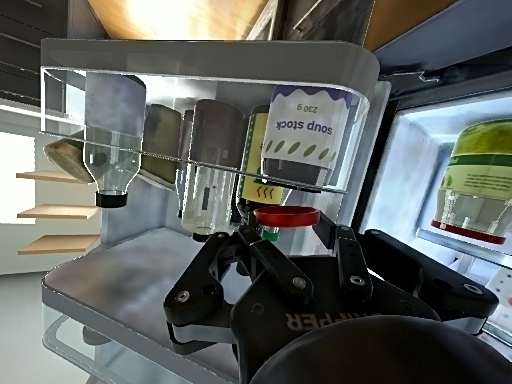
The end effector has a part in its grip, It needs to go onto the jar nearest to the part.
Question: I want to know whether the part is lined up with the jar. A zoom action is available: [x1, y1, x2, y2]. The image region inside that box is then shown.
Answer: [230, 150, 350, 270]
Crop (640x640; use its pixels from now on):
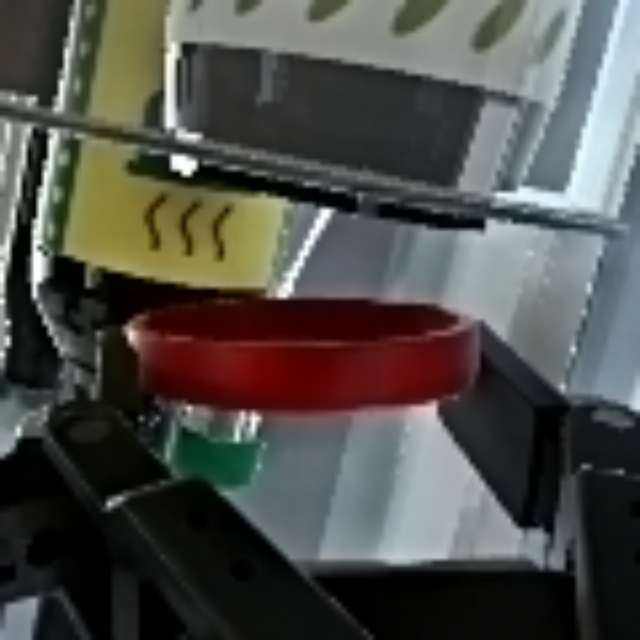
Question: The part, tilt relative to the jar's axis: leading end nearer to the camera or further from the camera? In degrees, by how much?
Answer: Further, 4 degrees
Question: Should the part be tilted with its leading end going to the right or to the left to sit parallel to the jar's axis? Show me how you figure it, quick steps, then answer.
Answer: Leading end at [295, 317]
10 mm back along its center line: [296, 369]
If it were straight, that would be at [283, 367]
The difference has a component of 13.6 px to the right
At about 5.37 px/mm, that's 13.6 / 5.37 = 2.5 mm
Its back end leans asin(2.5 / 10) = 14° that way, so its leading end points to the left
So: Right
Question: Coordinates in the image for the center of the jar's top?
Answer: [323, 196]
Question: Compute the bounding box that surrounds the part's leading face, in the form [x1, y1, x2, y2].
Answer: [126, 297, 476, 346]
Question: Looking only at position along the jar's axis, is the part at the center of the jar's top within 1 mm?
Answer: No
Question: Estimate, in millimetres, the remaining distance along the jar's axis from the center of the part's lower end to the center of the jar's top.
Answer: 23.5 mm
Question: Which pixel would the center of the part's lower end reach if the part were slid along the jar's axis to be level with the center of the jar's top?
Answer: [323, 196]
